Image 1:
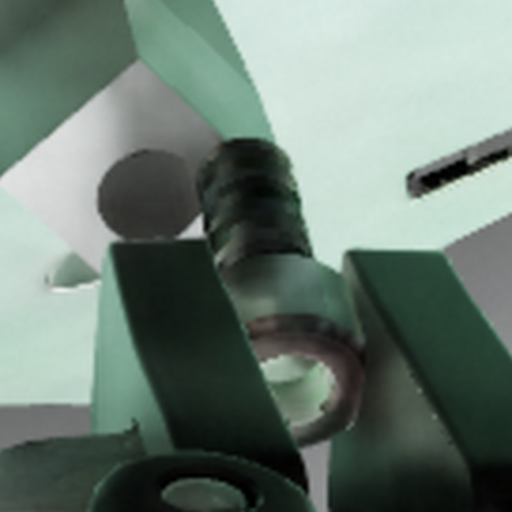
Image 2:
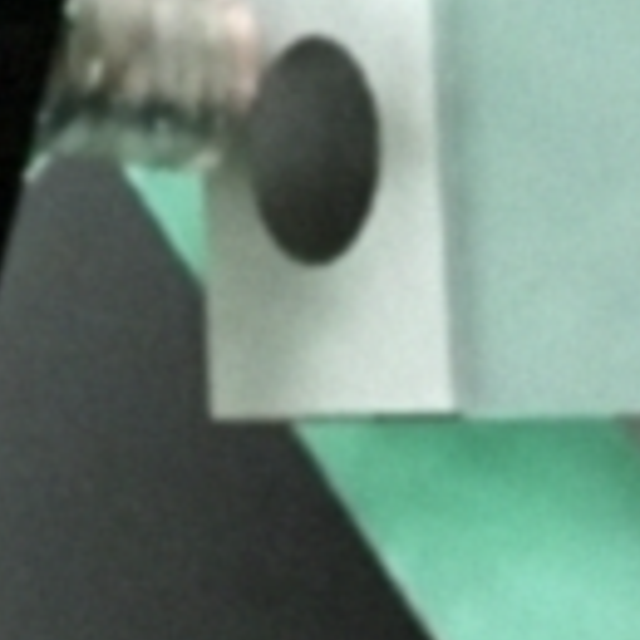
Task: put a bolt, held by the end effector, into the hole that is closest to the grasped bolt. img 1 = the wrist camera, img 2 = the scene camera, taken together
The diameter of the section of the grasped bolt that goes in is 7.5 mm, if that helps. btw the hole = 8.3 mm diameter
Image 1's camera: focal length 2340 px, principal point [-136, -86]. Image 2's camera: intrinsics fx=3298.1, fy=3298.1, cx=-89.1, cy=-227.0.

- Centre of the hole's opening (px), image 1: [150, 197]
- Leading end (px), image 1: [244, 176]
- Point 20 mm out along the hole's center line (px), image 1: [183, 339]
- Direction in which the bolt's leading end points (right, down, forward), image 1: [0.02, -0.51, 0.86]
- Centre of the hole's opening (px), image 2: [312, 150]
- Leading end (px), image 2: [193, 74]
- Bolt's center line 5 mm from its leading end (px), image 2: [88, 57]
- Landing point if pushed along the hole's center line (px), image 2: [210, 75]
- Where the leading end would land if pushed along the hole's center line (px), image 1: [243, 172]
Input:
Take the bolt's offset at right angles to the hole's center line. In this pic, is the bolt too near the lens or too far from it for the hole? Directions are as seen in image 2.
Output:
Too far
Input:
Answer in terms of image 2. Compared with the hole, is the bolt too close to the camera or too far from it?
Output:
Too far
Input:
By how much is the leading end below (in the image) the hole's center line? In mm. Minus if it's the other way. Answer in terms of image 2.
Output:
-2.7
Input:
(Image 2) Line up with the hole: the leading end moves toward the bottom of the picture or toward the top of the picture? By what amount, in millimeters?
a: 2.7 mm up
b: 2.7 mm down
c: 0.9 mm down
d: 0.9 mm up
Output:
b
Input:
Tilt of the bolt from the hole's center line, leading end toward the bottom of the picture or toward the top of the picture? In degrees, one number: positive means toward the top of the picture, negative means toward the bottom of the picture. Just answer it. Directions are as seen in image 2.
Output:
-6
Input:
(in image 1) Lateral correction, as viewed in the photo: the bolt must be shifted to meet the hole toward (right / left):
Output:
Left
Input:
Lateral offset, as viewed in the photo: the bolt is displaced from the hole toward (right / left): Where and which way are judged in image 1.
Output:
Right
